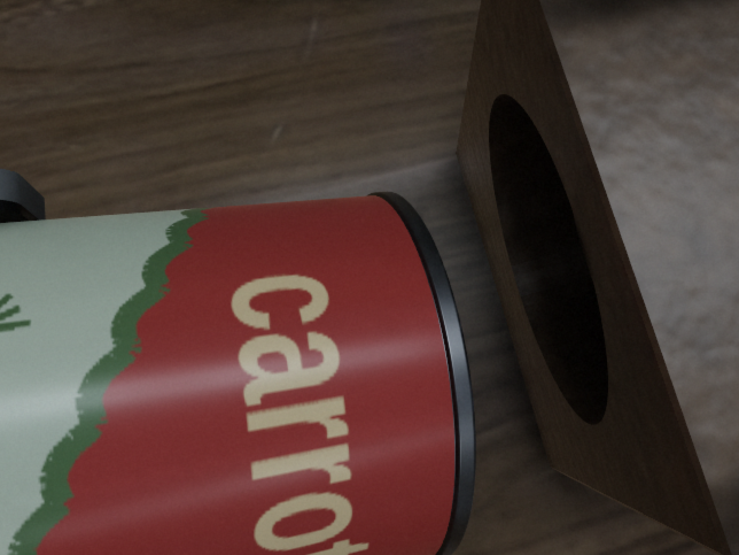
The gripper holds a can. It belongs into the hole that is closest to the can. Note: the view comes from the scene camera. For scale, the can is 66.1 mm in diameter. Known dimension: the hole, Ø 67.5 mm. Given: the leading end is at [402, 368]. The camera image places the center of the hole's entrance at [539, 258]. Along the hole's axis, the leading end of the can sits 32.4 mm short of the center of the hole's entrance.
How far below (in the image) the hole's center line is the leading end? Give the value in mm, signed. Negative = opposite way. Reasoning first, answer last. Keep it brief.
Leading end at [402, 368], hole at [539, 258]
Gap along the axis ≈ 32.4 mm
Pushed straight in, it lands at [567, 322]
Its miss has a component of 68.8 px toward the bottom of the picture
Scale that way ≈ 5.14 px/mm
Offset = 68.8 / 5.14 = 13.4 mm
=> 13.4
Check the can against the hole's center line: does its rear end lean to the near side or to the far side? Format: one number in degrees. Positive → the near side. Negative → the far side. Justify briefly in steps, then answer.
If it were straight, the can would be seen about 90° from end-on
It's seen about 73° from end-on
Its rear end leans 90 - 73 = 17° to the near side, so its leading end points to the far side
=> 17
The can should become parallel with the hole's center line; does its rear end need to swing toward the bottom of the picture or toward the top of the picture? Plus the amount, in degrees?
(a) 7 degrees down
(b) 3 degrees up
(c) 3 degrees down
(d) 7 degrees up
a
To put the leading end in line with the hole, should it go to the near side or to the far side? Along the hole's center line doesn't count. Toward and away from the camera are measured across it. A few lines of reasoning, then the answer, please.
Leading end at [402, 368], hole at [539, 258]
Gap along the axis ≈ 32.4 mm
Pushed straight in, it lands at [567, 322]
Its miss has a component of 8.5 px to the near side
Scale that way ≈ 1.12 px/mm
Offset = 8.5 / 1.12 = 7.6 mm
=> Far side
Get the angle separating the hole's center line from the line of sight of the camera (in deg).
78 degrees
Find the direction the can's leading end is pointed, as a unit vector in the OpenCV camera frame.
[0.93, -0.08, 0.35]
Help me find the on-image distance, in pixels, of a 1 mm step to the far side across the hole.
1.1
